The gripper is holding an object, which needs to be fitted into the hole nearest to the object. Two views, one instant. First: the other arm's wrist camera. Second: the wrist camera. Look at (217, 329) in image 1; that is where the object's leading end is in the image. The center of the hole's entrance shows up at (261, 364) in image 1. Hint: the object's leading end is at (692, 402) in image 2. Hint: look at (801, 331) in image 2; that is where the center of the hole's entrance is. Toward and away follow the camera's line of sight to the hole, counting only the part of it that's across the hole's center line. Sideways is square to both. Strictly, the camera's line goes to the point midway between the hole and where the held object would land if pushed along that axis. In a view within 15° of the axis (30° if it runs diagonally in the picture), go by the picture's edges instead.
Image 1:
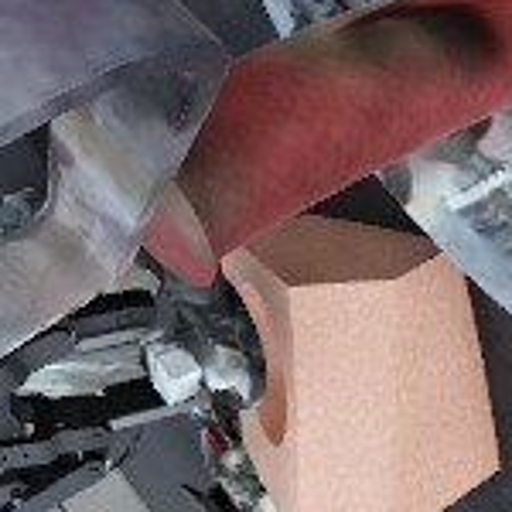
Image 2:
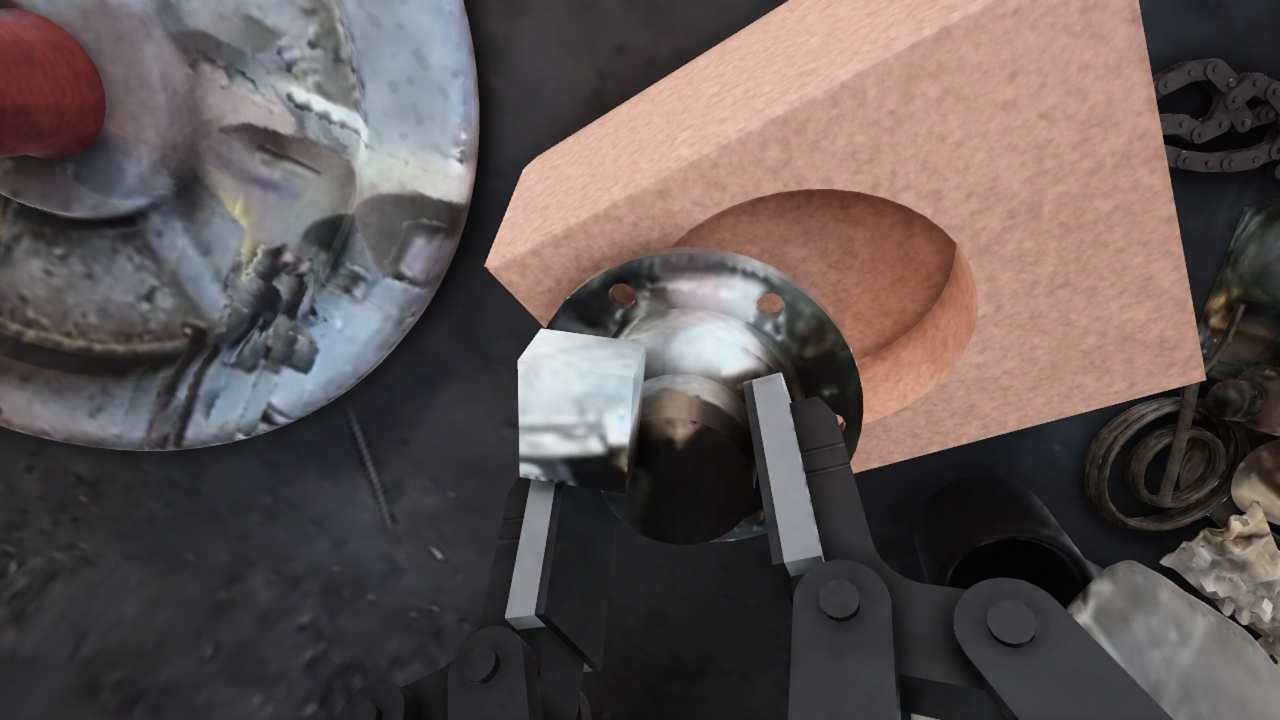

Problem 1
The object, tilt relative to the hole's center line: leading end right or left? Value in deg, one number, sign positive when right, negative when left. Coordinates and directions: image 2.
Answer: +2

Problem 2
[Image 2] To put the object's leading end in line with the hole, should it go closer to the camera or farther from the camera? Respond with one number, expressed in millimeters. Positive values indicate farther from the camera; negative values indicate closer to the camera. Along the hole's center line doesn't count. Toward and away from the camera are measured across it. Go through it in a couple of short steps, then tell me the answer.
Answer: Image 2: leading end at (692, 402), hole at (801, 331)
Image 1: leading end at (217, 329), hole at (261, 364)
Let g be the gap along the axis, d the offset away from image 2's camera, and s the offset to the right in image 2
s ≈ -23.9 mm
In image 2 it looks 13.1 mm out along the axis: 0.69 g + 0.72 d + 0.08 s = 13.1
In image 1 it looks 14.5 mm out along the axis: 0.98 g + 0.14 d + 0.17 s = 14.5
Solving: g = 18.5 mm, d = 3.1 mm
Final answer: -3.1

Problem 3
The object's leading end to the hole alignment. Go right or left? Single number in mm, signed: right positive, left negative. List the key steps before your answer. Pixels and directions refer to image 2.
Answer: Leading end at (692, 402), hole at (801, 331)
Gap along the axis ≈ 18.7 mm
Pushed straight in, it lands at (696, 341)
Its miss has a component of 104.9 px left
Scale that way ≈ 4.39 px/mm
Offset = 104.9 / 4.39 = 23.9 mm
Final answer: +23.9

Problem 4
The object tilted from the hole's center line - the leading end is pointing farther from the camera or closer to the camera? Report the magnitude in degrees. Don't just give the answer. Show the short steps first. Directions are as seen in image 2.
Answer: If it were straight, the object would be seen about 49° from end-on
It's seen about 31° from end-on
Its rear end leans 49 - 31 = 18° closer to the camera, so its leading end points farther from the camera
Final answer: farther, 18 degrees
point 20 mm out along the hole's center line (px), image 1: (216, 370)
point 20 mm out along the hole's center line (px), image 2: (806, 397)
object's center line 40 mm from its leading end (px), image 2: (666, 522)
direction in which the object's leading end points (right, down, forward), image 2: [0.17, -0.45, 0.88]
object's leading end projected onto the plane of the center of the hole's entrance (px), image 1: (261, 324)

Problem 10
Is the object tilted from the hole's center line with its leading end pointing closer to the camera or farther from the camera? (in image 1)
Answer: farther

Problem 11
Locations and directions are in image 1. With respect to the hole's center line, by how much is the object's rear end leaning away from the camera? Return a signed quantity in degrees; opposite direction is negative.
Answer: -14
